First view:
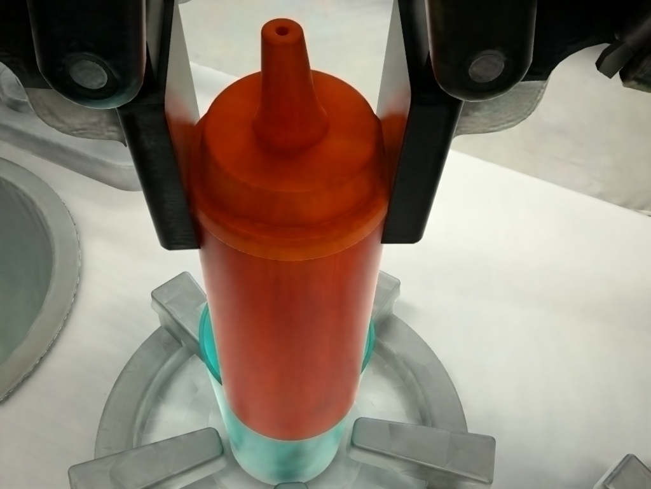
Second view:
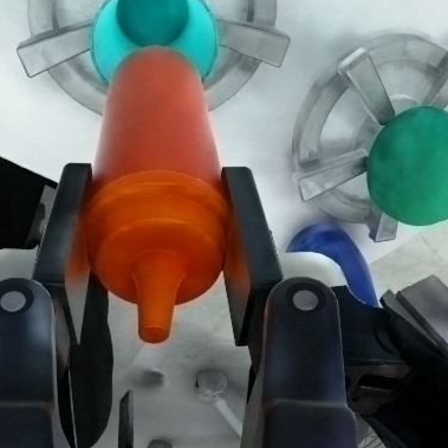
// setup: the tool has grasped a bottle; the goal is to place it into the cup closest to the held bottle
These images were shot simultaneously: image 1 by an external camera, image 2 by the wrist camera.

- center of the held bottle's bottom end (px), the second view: (155, 89)

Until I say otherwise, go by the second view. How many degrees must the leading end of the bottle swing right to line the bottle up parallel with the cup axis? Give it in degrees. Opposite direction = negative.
1

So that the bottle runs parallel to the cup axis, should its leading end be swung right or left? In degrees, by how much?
right, 1 deg
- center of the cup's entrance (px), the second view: (154, 44)
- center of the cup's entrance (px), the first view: (287, 327)

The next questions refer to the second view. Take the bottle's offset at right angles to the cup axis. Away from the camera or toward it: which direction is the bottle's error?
Away from the camera.

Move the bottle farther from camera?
No
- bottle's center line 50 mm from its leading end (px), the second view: (161, 151)
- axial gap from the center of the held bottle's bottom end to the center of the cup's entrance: 2.2 mm
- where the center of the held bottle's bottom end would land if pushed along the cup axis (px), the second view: (155, 87)
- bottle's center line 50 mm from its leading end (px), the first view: (297, 262)
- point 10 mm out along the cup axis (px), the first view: (287, 307)
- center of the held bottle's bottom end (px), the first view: (290, 379)
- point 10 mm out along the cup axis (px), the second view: (154, 51)
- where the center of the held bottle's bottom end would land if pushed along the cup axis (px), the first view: (290, 383)

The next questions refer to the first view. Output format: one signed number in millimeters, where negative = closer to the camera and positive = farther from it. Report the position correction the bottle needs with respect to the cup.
16.9

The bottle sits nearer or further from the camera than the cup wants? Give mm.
Nearer, 16.9 mm.

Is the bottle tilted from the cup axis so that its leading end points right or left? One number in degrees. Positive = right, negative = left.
-1

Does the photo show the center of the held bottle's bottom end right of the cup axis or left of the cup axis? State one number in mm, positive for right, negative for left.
1.4

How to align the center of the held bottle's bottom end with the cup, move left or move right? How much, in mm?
left, 1.4 mm
